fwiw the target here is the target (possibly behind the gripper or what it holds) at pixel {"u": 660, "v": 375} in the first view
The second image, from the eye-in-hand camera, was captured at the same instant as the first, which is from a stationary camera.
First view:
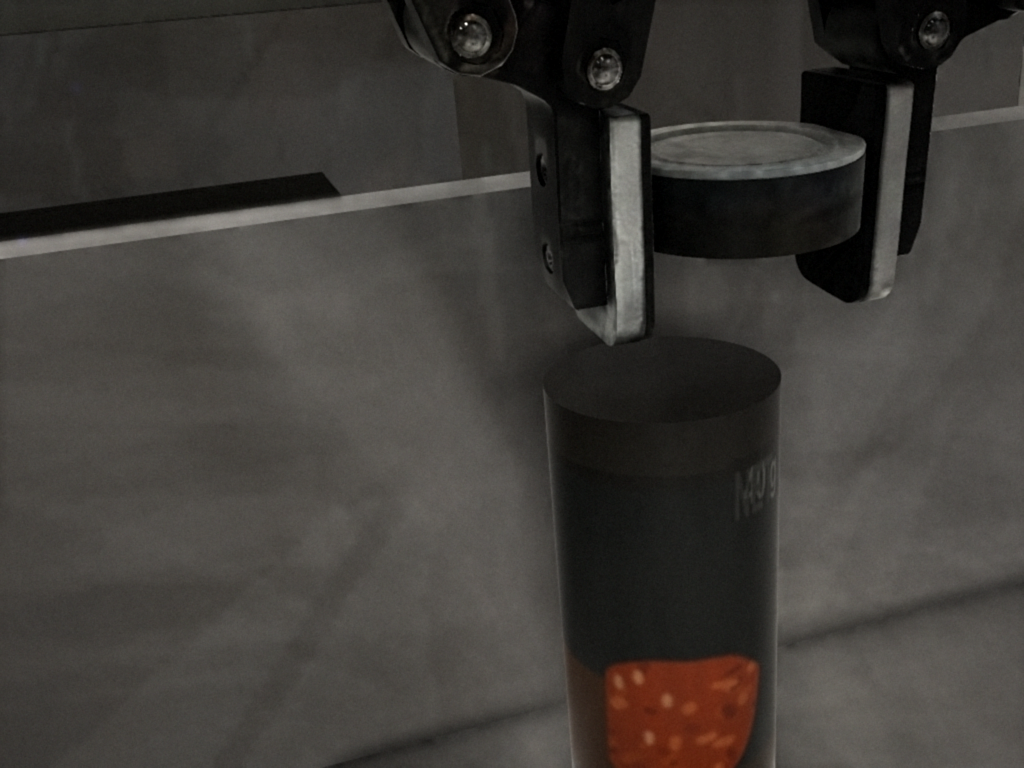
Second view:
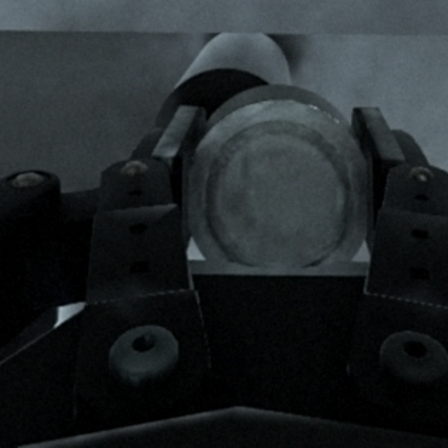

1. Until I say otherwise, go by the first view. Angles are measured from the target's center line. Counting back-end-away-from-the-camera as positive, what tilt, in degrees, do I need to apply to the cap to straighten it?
2 degrees
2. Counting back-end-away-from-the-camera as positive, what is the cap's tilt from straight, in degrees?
-2 degrees
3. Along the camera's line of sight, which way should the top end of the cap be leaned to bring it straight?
Away from the camera
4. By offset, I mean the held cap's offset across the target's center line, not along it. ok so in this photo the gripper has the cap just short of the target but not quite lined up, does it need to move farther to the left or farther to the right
farther to the left
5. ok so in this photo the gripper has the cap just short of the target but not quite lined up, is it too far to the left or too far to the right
too far to the right
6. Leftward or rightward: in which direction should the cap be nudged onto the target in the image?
Leftward
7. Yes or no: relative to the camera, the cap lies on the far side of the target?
Yes
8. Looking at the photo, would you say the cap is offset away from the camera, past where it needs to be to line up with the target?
Yes
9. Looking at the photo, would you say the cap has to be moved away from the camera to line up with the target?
No
